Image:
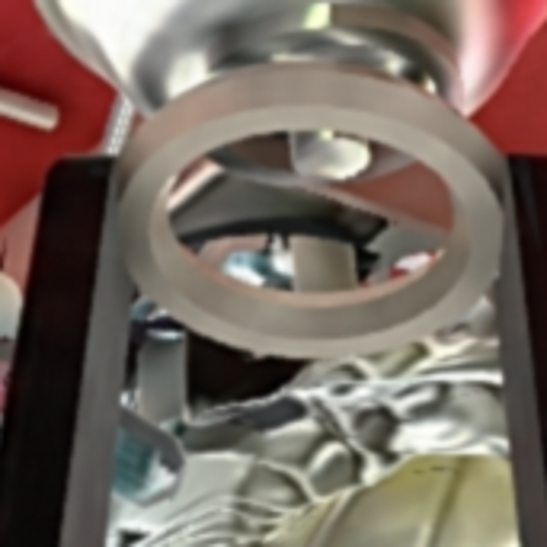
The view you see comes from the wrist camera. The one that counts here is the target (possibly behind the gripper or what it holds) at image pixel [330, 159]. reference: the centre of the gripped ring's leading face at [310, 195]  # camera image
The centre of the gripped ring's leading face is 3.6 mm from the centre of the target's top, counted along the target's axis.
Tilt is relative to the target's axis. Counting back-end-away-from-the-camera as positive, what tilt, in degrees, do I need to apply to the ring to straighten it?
9 degrees
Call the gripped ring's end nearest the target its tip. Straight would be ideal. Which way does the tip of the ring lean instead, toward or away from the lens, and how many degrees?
Away from the lens, 9°
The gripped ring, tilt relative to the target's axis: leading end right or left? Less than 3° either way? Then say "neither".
right
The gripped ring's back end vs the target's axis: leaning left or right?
left
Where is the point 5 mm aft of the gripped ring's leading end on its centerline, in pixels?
[309, 236]
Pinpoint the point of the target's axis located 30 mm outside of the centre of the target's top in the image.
[366, 470]
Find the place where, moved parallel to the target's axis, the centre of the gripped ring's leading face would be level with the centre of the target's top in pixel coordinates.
[307, 163]
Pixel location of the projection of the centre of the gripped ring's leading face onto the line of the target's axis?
[334, 191]
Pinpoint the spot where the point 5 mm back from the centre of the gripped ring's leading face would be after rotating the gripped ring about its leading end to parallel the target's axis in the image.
[314, 241]
